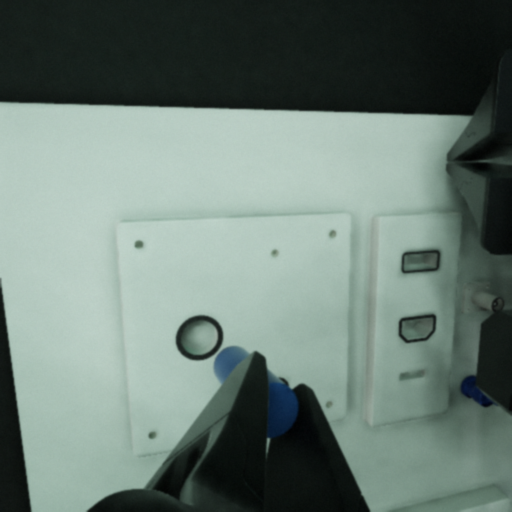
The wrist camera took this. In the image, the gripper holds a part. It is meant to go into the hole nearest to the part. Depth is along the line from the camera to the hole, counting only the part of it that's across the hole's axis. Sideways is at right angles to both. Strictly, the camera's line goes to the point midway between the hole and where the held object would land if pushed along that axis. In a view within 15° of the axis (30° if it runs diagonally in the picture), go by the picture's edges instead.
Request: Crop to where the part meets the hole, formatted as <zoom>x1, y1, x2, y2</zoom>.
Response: <zoom>100, 322, 290, 512</zoom>
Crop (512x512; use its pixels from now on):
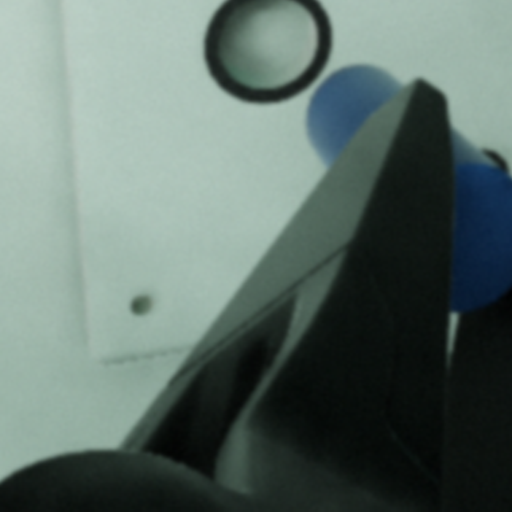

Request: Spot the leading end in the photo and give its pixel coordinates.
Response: (357, 117)

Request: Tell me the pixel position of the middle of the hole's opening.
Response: (269, 43)

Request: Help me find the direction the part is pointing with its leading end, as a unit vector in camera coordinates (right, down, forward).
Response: [-0.29, -0.01, 0.96]

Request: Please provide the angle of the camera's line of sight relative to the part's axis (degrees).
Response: 20

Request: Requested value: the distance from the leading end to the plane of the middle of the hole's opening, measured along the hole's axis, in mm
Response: 32.4

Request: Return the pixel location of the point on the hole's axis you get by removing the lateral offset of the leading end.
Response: (300, 124)

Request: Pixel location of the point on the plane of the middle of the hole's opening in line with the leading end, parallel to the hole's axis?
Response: (317, 38)

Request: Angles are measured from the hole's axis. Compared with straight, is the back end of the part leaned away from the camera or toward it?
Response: Toward the camera

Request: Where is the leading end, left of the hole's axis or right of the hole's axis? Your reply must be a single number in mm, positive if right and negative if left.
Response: 7.9

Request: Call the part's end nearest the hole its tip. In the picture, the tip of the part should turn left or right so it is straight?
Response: right

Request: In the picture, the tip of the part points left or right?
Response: left
